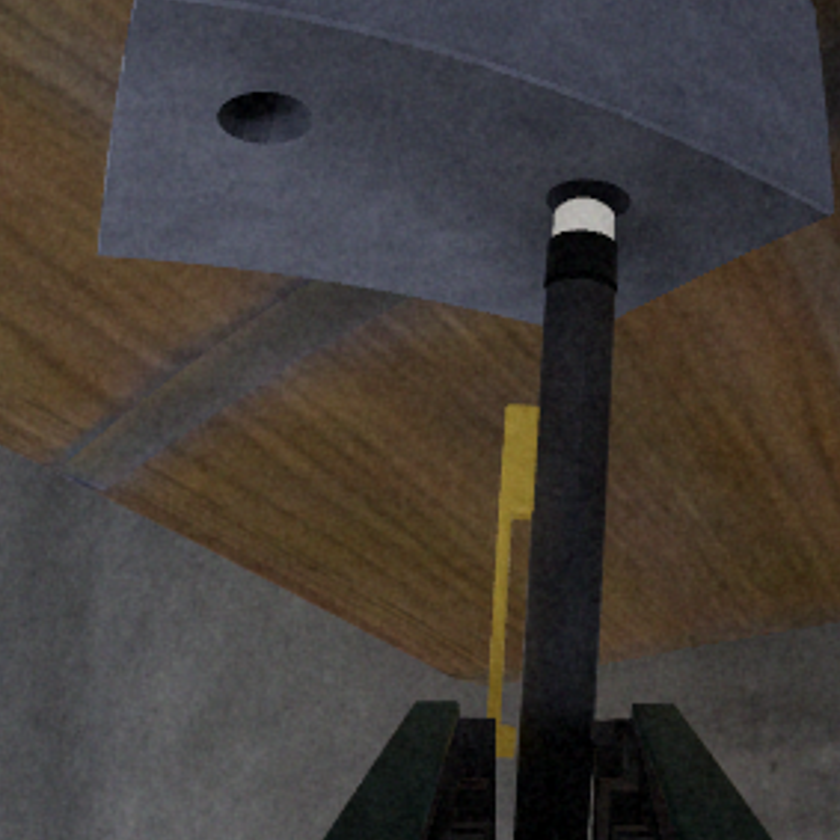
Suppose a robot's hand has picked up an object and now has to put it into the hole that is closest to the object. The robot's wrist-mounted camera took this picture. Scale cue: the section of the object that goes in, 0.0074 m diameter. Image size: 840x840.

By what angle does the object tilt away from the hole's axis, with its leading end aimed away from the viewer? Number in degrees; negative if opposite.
2.6
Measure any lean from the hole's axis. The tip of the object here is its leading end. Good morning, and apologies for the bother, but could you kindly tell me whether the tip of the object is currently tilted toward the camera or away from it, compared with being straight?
Away
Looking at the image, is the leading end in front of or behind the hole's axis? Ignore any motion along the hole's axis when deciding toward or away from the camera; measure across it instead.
In front
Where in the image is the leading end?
x=584, y=210
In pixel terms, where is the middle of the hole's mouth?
x=588, y=200
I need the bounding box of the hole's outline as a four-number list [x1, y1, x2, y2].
[545, 179, 630, 220]
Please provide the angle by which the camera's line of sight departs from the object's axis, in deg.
56.0
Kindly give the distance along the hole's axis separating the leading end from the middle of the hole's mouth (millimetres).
2
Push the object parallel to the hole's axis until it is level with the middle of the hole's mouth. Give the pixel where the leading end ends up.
x=585, y=193
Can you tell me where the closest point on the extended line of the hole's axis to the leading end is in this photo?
x=587, y=217
